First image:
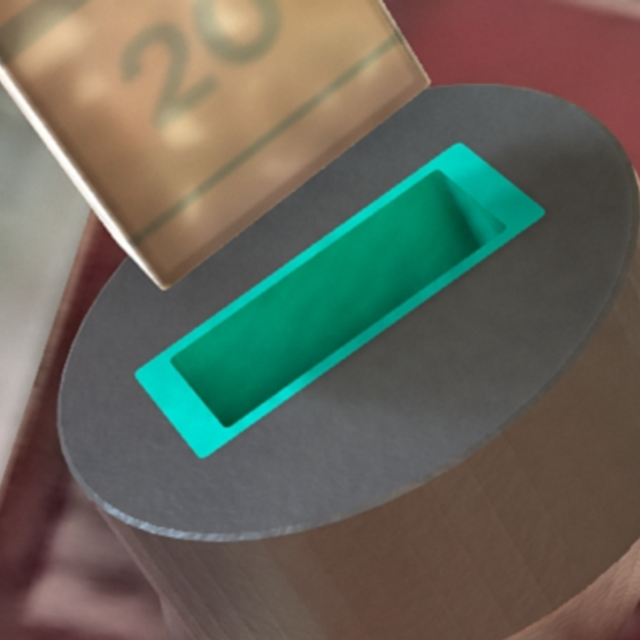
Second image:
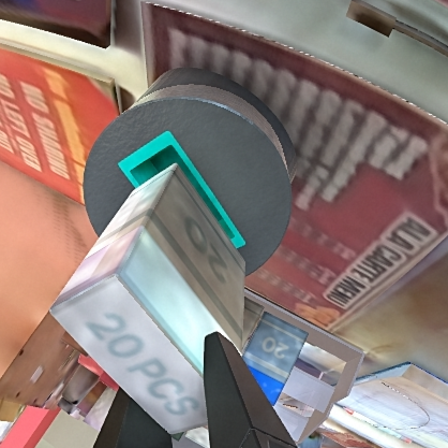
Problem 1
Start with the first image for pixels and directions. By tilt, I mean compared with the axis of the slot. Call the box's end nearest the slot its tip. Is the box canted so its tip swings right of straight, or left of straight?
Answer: Right
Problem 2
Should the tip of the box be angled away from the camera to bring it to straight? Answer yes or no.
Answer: yes
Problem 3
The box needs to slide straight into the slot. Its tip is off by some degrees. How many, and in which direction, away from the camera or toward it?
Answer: 3 degrees, toward the camera.
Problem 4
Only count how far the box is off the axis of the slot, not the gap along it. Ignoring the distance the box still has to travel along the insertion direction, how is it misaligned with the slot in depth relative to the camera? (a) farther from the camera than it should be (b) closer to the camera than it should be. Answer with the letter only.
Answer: a
